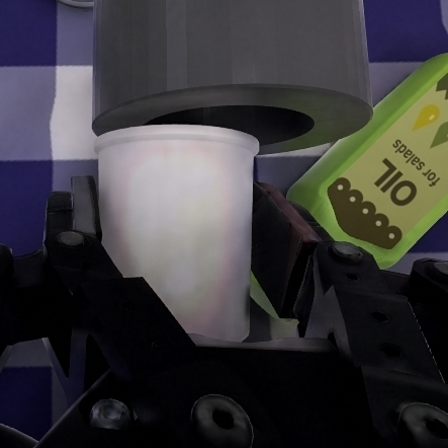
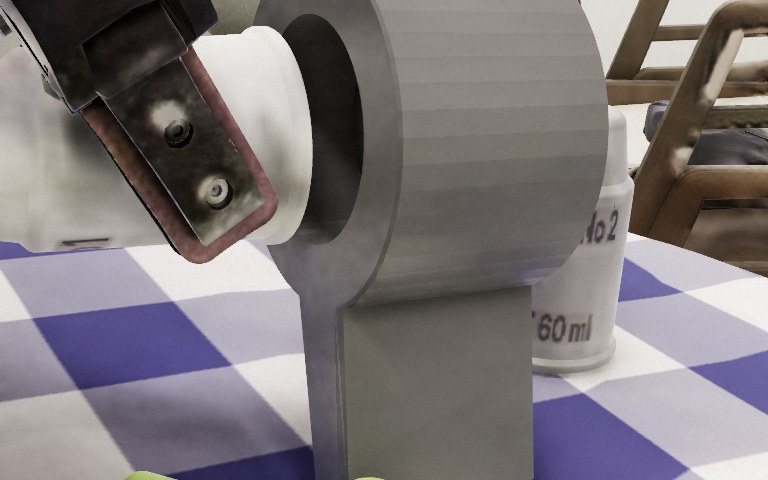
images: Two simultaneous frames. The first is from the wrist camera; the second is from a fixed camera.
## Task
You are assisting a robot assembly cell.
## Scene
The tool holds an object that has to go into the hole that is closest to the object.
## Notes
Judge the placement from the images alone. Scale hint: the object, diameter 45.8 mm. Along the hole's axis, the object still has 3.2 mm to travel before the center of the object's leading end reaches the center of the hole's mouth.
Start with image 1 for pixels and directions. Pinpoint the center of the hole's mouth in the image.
x=223, y=130
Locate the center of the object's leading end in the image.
x=174, y=143
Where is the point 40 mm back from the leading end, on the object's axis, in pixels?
x=172, y=288
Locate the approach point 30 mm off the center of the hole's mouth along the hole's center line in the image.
x=227, y=239
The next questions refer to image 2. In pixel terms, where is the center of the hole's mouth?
x=309, y=130
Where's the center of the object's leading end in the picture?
x=268, y=136
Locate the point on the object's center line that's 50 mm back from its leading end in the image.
x=24, y=151
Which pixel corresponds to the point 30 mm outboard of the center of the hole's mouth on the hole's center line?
x=166, y=136
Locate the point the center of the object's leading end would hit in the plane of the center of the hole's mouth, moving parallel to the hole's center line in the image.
x=282, y=135
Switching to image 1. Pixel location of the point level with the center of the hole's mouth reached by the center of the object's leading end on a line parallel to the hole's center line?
x=173, y=133
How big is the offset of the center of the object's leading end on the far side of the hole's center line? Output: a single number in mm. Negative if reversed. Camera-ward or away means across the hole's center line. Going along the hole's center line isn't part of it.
+1.3
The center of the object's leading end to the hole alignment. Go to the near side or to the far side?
near side
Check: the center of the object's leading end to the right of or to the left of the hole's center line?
left
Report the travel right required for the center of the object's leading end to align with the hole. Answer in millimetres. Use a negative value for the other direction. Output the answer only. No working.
+13.6
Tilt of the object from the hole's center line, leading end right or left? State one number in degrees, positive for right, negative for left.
+1
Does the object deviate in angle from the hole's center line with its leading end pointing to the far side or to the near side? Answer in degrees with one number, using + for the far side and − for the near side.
-1
